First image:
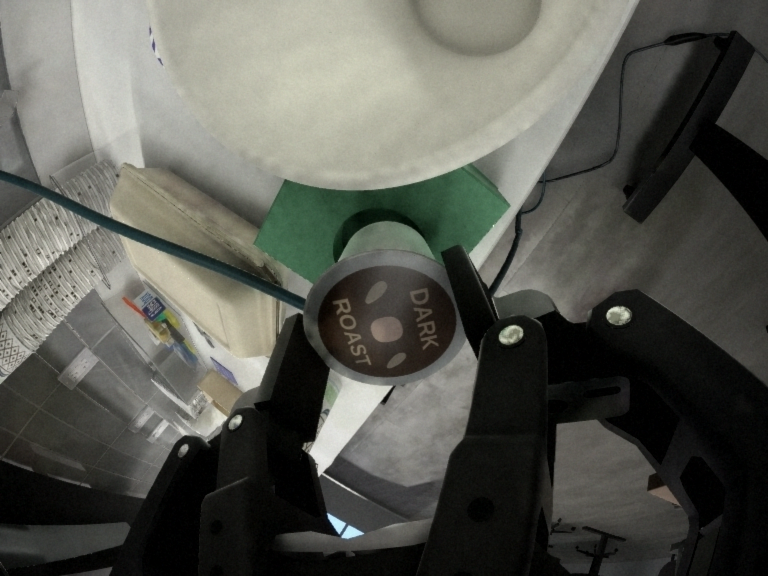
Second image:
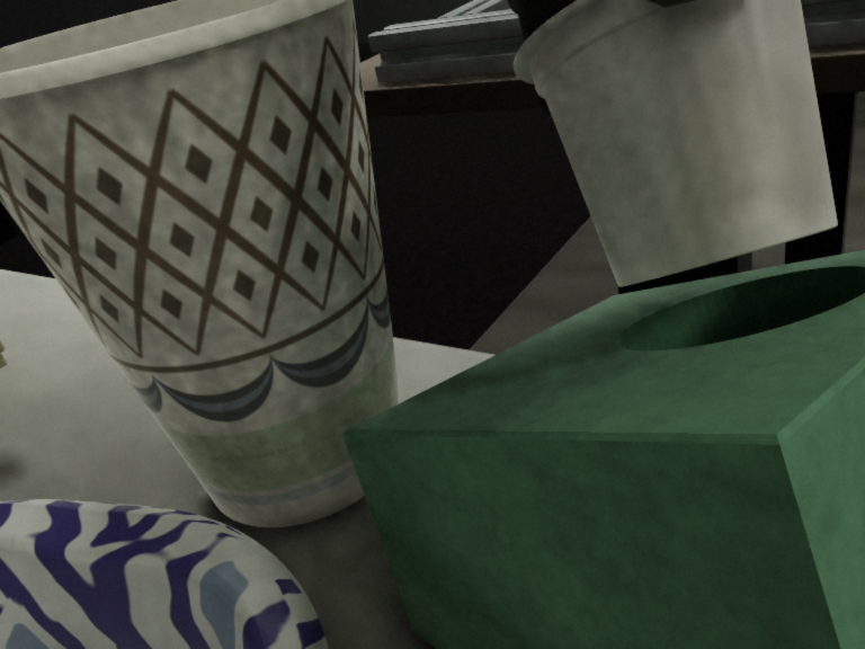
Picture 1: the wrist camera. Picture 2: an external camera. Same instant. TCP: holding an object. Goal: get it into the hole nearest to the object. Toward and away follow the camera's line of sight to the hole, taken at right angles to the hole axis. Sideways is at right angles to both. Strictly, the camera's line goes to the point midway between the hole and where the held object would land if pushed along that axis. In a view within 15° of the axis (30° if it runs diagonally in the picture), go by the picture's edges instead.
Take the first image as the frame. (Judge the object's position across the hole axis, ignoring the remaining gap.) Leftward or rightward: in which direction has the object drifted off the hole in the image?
Rightward
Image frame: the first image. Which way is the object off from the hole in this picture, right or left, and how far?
Right, 4.1 mm
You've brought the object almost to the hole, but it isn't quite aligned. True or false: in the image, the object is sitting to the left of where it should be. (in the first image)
False
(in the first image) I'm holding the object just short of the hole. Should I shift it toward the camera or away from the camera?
I should shift it away from the camera.
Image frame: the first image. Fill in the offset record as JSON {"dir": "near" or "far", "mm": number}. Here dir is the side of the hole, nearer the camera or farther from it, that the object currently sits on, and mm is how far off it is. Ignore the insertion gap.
{"dir": "near", "mm": 1.4}
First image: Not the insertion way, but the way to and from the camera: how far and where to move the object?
1.4 mm farther from the camera
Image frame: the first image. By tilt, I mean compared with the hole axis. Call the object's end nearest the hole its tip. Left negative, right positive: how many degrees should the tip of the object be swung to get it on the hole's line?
7°
